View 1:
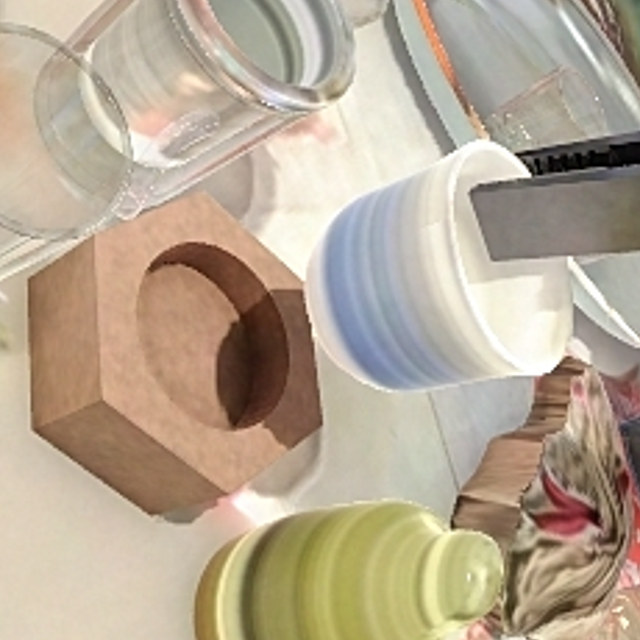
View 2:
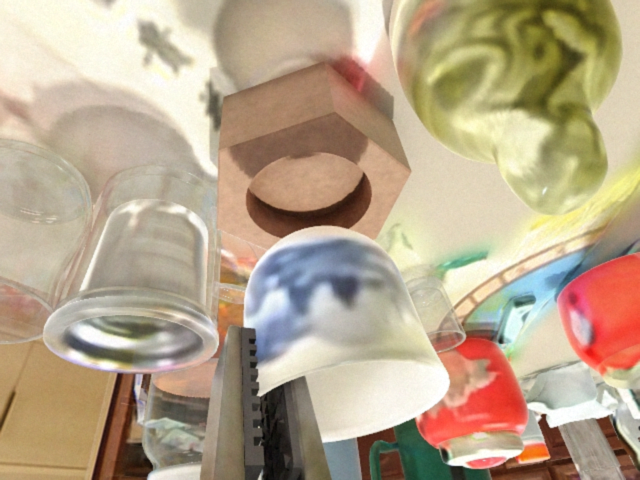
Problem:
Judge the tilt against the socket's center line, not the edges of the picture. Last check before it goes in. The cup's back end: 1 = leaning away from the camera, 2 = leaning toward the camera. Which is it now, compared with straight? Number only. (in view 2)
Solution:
2

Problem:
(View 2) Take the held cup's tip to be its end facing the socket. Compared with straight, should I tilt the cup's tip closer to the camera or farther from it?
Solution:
Closer to the camera.

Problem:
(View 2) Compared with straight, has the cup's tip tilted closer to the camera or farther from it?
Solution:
Farther from the camera.

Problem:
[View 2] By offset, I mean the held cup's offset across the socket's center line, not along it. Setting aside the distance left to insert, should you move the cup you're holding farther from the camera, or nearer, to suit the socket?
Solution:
Farther

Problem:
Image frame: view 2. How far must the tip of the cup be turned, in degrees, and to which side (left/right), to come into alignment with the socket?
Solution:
3 degrees, right
